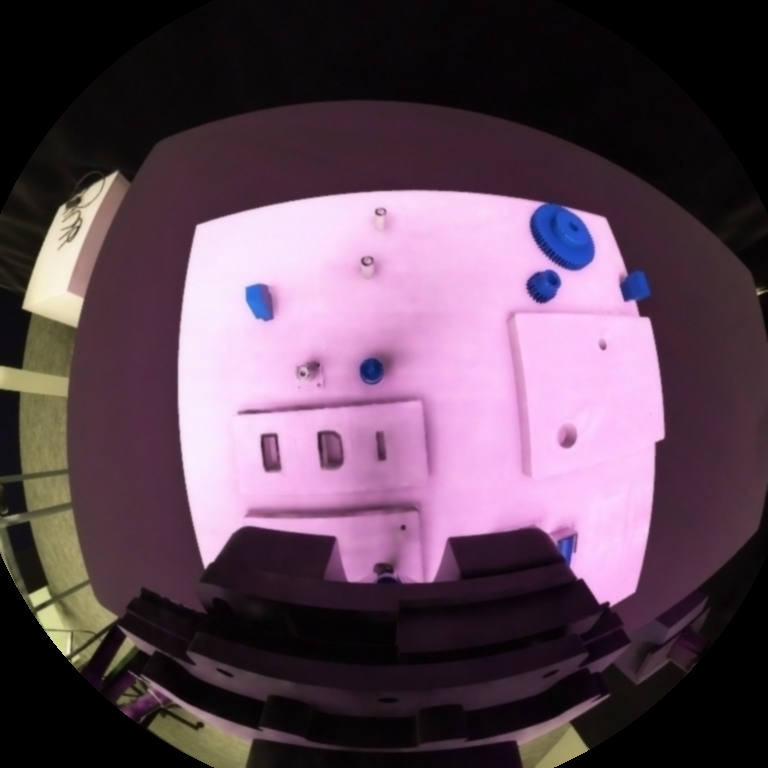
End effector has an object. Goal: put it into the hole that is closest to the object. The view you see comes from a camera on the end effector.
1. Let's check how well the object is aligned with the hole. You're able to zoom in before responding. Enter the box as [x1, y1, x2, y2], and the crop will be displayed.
[340, 530, 440, 630]
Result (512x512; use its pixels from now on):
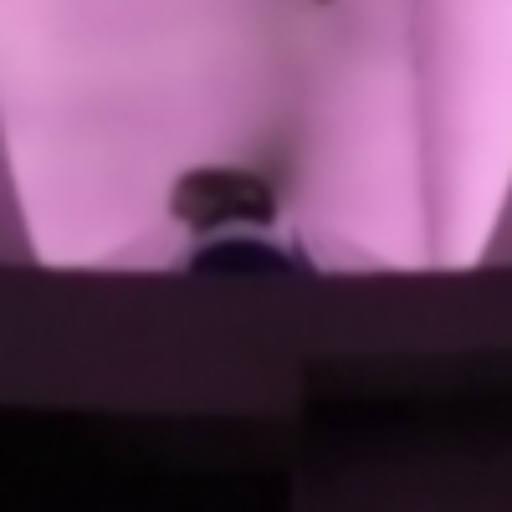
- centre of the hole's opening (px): (222, 209)
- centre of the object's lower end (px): (239, 227)
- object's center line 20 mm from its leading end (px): (240, 272)
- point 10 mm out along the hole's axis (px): (224, 251)
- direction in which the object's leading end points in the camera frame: [0.01, 0.39, 0.92]
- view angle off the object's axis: 15 deg
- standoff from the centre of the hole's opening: 4.2 mm
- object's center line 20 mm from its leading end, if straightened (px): (246, 319)
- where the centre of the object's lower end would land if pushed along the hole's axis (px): (238, 210)
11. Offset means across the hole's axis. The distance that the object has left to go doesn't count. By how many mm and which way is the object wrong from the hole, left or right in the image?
1.9 mm right
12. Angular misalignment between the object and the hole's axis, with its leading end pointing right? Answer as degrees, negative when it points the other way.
1
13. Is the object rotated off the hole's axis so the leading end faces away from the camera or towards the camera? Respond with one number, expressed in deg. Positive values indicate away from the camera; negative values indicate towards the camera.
17
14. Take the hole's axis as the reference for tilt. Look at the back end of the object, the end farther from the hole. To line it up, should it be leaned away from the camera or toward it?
Away
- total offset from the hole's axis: 1.9 mm
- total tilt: 17 deg
